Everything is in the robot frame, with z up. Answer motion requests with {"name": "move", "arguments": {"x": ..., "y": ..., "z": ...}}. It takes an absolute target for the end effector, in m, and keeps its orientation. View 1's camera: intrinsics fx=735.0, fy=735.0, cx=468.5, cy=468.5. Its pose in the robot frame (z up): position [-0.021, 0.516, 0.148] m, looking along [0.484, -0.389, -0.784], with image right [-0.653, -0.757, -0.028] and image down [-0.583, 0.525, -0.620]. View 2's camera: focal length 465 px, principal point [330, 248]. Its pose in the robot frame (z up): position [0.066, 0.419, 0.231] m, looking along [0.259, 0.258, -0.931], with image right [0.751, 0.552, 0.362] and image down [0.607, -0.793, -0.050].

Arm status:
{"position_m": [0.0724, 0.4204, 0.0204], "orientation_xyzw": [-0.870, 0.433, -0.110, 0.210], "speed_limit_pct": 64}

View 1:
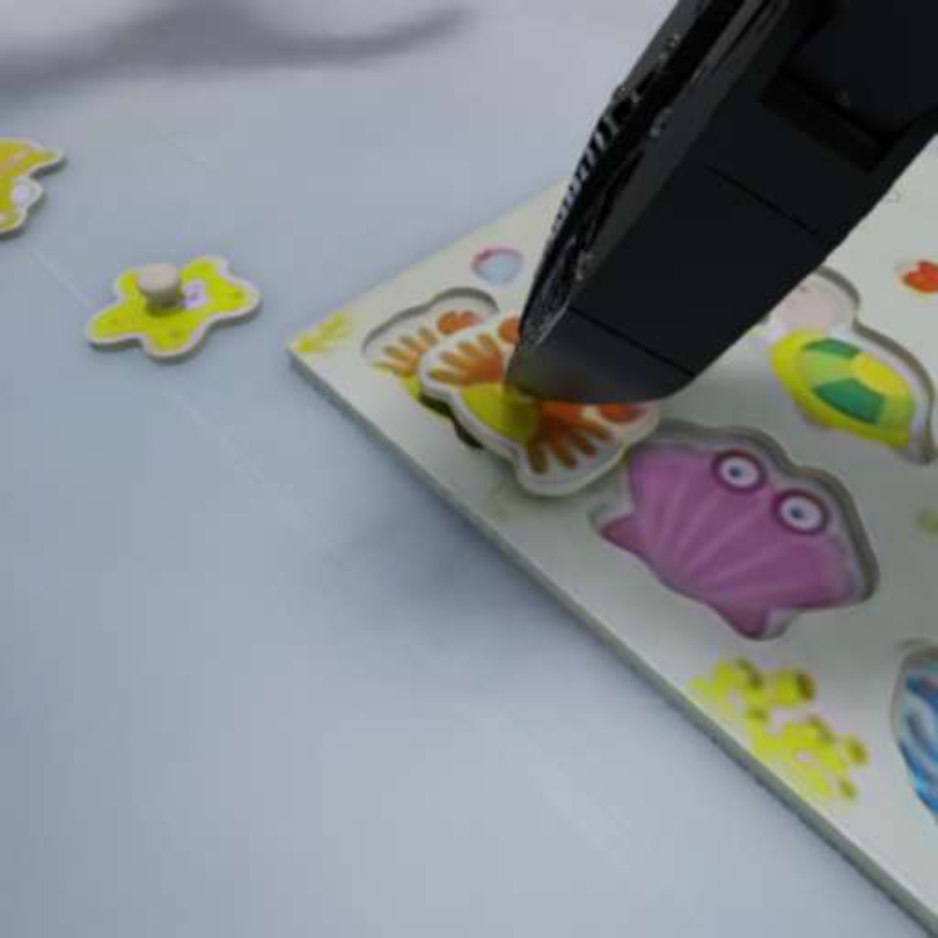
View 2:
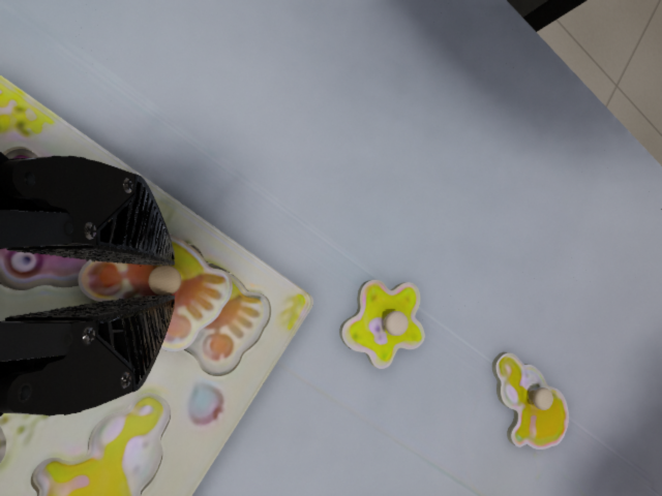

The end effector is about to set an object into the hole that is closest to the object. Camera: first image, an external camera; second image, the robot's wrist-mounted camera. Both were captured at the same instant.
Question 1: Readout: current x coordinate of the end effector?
0.0724
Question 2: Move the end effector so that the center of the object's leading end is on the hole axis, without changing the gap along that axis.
{"name": "move", "arguments": {"x": 0.0958, "y": 0.4211, "z": 0.0204}}
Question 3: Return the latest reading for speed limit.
64%
